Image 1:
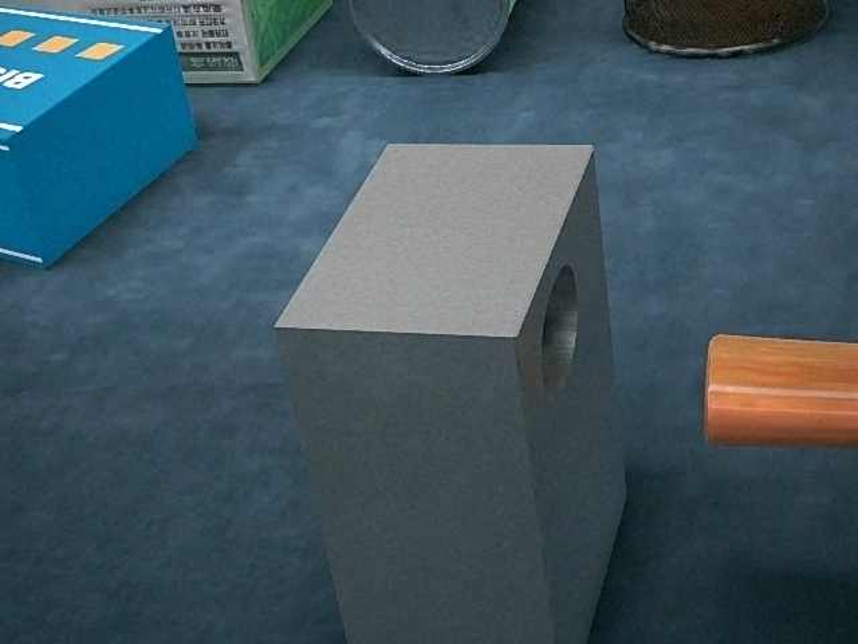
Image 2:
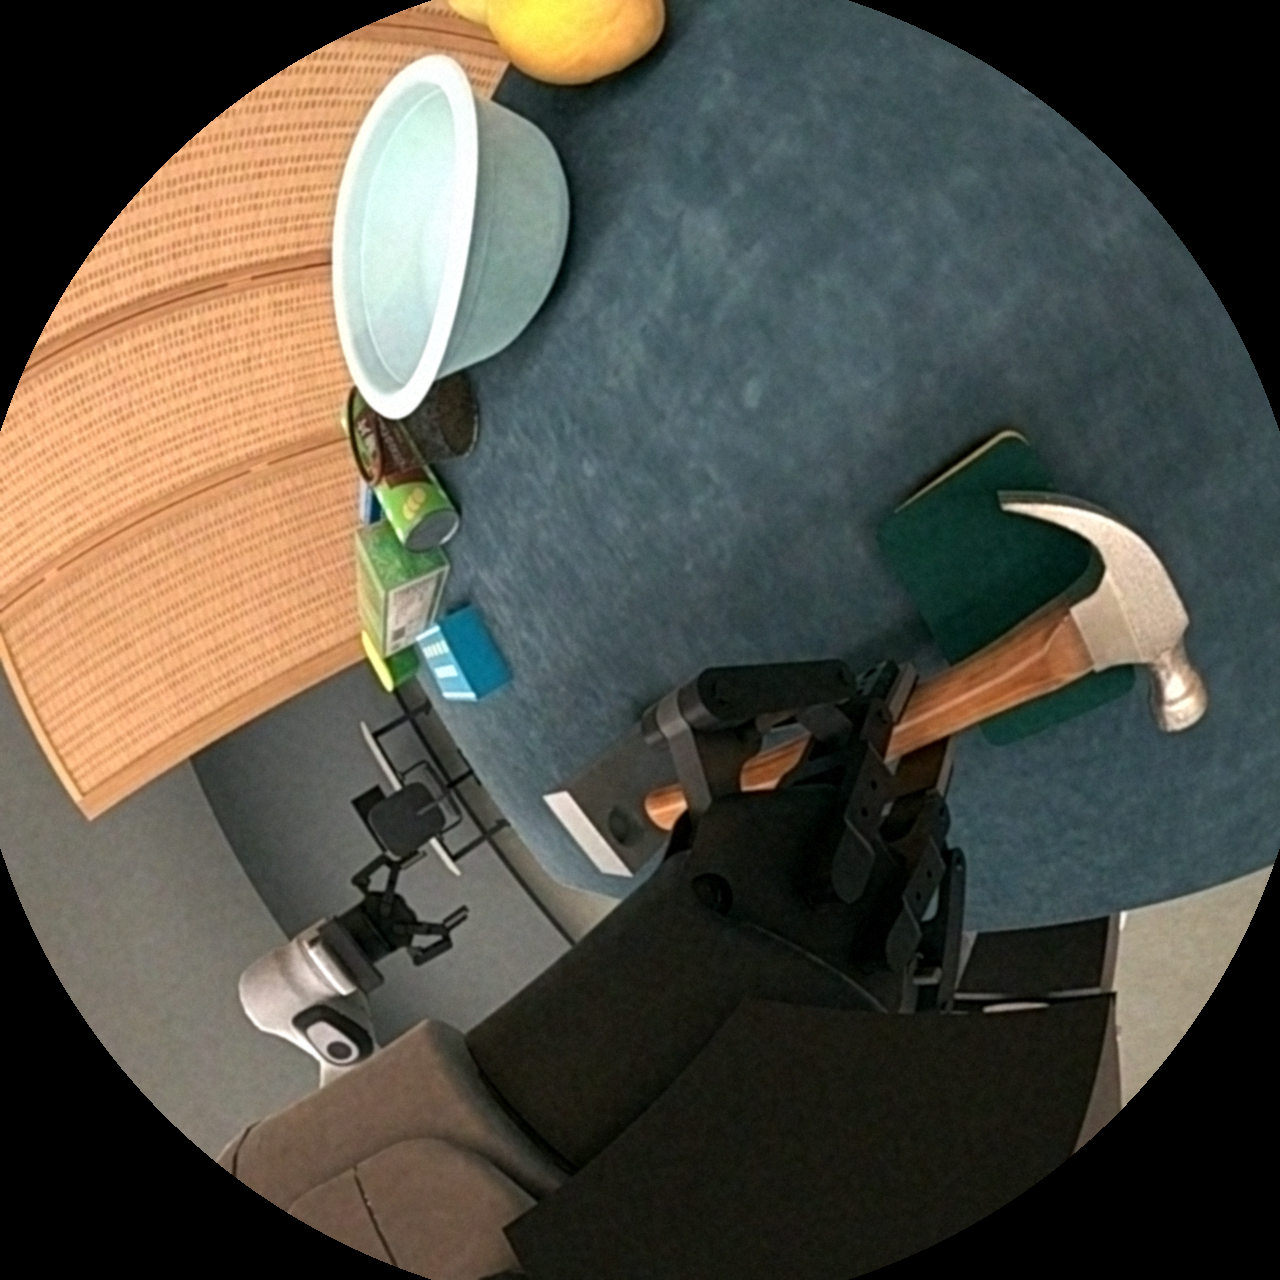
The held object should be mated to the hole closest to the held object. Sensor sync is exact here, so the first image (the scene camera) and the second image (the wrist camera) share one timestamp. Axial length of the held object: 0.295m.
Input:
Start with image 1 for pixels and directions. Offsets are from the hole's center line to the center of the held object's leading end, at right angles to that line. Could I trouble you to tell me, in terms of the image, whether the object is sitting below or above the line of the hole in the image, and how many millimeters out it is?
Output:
Below, 11 mm
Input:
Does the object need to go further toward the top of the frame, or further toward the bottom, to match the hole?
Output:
Further toward the top
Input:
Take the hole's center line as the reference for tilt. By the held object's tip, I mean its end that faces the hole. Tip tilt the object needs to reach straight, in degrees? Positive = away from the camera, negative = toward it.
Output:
+5°
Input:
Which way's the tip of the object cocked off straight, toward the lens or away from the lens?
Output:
Toward
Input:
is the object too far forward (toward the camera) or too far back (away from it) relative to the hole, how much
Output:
too far back, 9 mm
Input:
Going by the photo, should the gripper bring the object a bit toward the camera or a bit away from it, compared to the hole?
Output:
A bit toward the camera, 9 mm.
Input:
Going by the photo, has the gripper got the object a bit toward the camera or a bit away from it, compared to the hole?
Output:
A bit away from the camera, 9 mm.
